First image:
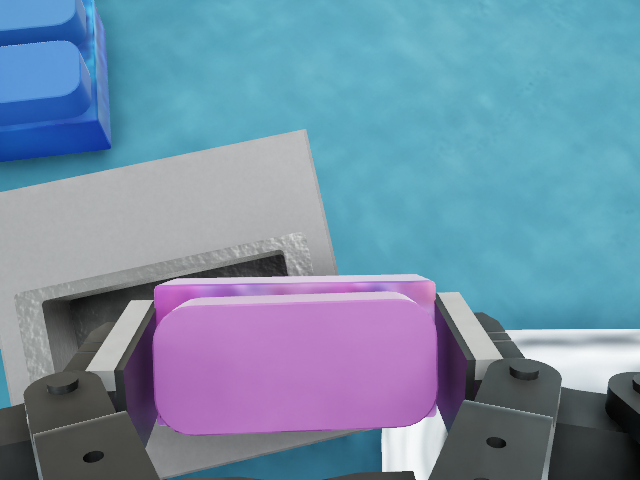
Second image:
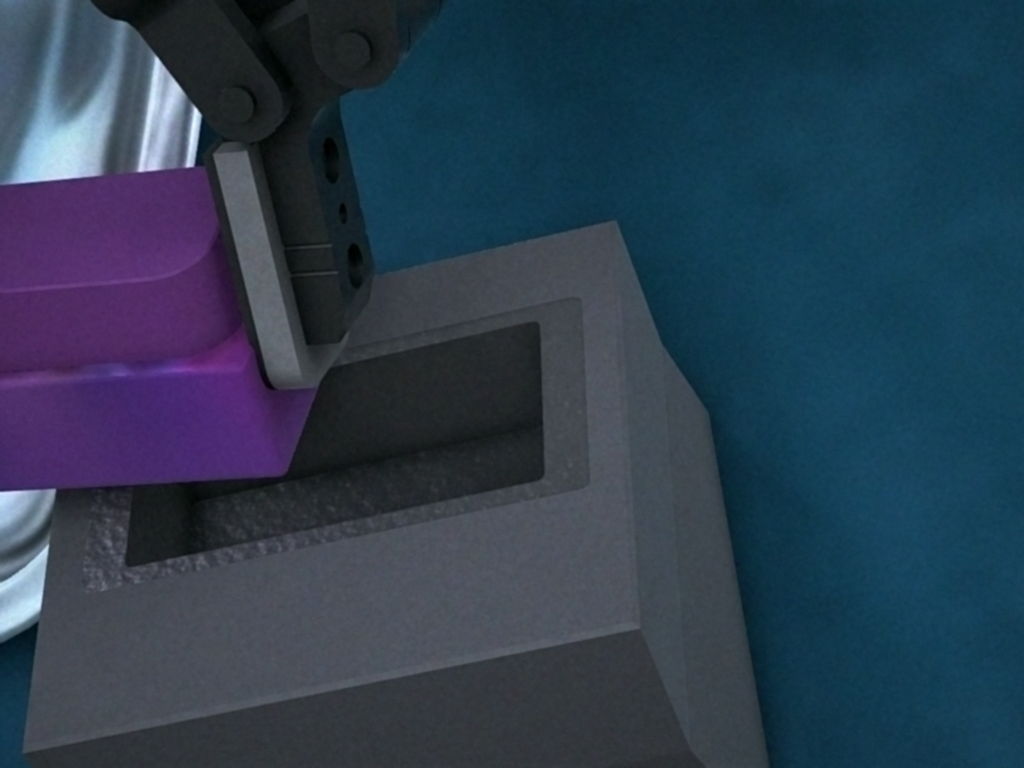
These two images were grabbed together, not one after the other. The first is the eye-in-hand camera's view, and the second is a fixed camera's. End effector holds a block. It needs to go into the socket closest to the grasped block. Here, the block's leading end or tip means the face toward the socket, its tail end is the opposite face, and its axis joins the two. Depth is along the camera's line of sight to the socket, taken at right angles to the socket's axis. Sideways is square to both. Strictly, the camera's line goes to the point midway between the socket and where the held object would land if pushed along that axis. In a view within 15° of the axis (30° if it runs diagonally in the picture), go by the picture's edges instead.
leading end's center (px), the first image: [297, 337]
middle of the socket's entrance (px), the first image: [175, 336]
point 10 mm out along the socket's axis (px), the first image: [169, 338]
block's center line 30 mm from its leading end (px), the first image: [299, 361]
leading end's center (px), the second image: [124, 418]
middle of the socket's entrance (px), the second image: [334, 442]
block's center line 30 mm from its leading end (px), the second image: [52, 264]
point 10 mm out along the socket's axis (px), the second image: [312, 397]
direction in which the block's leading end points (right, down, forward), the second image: [0.26, 0.74, 0.62]
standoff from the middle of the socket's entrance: 7.6 mm
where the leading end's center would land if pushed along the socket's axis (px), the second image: [143, 452]
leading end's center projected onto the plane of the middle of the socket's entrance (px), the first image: [297, 335]
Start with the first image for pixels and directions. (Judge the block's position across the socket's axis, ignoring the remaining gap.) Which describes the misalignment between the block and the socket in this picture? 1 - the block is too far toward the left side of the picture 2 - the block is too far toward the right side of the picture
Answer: 2
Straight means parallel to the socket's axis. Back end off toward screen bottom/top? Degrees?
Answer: Toward screen bottom, 5°
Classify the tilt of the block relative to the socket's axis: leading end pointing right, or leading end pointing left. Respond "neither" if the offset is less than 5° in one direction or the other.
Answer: neither
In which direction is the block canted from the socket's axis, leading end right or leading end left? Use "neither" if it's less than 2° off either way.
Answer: neither
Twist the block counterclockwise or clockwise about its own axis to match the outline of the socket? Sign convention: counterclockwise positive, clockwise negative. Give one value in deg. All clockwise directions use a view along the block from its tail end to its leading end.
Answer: +11
